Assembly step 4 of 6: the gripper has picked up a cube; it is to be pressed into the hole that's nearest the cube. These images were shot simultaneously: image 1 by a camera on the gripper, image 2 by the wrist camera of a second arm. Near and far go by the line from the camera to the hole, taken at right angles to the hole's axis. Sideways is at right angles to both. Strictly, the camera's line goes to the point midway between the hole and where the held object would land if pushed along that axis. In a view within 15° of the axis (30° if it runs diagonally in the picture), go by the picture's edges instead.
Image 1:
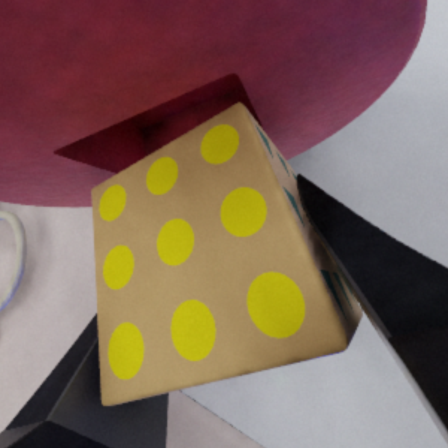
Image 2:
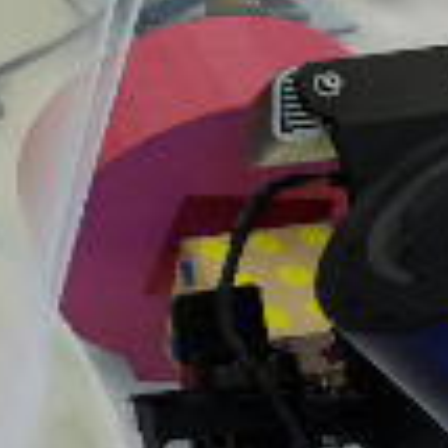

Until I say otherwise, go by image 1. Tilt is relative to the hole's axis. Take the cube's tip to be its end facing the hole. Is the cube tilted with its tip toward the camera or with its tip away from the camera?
It's tilted 11.4° with its tip away from the camera.

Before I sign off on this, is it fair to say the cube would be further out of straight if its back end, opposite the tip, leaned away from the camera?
No

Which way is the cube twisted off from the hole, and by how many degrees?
Counterclockwise, 6.6°

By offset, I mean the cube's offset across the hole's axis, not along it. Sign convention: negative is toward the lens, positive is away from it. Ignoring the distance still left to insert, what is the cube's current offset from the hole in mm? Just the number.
9.4

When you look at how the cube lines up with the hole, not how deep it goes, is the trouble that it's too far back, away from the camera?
Yes

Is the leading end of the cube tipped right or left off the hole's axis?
Left

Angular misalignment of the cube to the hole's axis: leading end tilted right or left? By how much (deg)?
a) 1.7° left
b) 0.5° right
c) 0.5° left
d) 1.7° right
a

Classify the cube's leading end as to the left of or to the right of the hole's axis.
Right

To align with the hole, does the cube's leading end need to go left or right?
Left
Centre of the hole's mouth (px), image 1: (180, 146)
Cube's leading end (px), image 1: (203, 176)
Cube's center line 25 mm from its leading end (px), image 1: (221, 240)
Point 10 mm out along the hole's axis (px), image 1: (185, 172)
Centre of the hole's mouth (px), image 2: (234, 250)
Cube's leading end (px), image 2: (241, 287)
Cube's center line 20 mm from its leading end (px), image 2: (267, 320)
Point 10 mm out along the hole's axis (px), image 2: (244, 268)
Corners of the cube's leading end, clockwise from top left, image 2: (179, 238), (325, 220), (298, 332), (162, 349)
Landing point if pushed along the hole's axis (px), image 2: (232, 268)
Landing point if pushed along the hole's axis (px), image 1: (197, 152)
